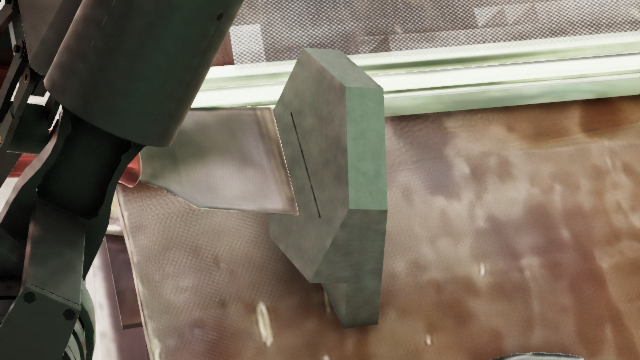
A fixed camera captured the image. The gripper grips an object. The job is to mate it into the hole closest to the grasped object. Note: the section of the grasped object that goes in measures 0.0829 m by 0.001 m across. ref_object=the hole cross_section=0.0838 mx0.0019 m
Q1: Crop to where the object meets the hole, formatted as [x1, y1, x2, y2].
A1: [70, 0, 380, 310]
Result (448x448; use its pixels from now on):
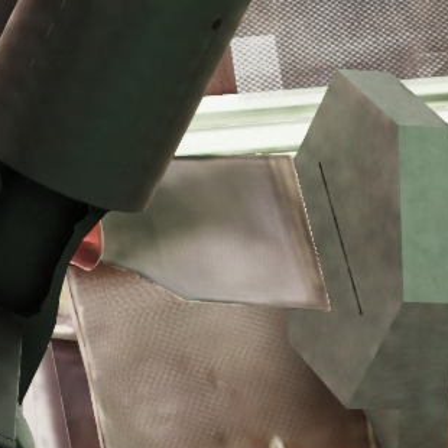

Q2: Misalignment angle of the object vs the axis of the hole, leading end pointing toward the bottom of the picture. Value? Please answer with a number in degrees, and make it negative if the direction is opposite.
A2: -1

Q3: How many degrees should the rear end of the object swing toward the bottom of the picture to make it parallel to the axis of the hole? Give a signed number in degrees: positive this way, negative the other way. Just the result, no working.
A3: -1

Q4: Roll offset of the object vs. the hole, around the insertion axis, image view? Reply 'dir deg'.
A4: cw 2
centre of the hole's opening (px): (340, 237)
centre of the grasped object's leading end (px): (311, 231)
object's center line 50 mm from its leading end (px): (199, 228)
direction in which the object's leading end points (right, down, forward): [0.92, 0.02, 0.38]
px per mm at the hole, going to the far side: 0.9
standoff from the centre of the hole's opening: 14.3 mm
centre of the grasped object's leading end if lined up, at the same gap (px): (308, 236)
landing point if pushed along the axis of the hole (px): (342, 232)
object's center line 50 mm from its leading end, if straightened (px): (199, 227)
